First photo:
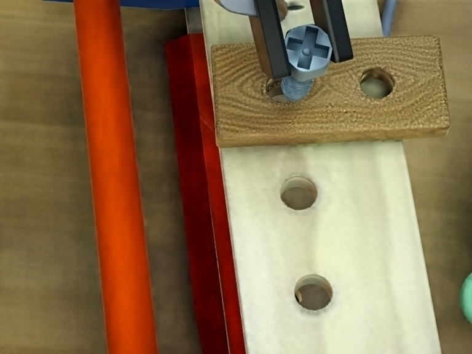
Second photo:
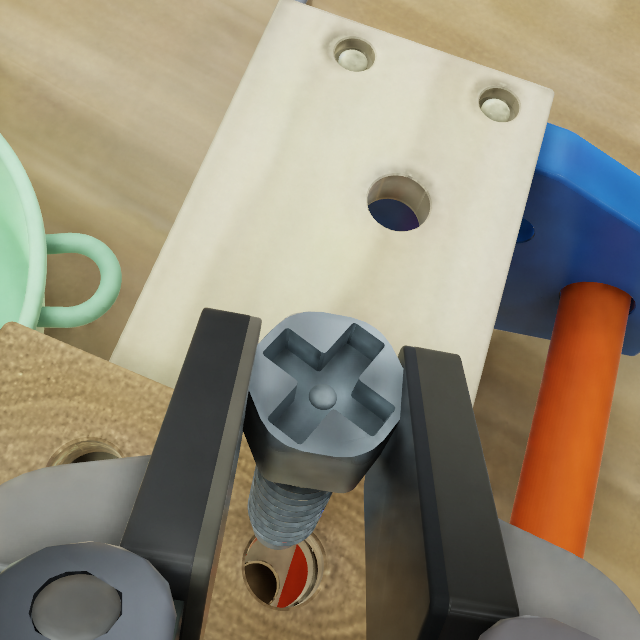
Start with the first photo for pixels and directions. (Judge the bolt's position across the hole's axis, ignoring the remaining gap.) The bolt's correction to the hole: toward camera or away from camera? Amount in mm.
Away from camera, 4.2 mm.
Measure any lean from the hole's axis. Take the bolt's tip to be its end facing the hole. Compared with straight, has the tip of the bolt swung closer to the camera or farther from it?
farther
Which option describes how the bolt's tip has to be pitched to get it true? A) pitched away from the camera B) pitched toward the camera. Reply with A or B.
B
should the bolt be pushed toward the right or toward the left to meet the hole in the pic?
toward the left
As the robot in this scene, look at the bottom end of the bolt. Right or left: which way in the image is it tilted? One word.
left
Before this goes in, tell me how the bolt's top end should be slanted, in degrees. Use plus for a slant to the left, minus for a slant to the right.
+3.2°
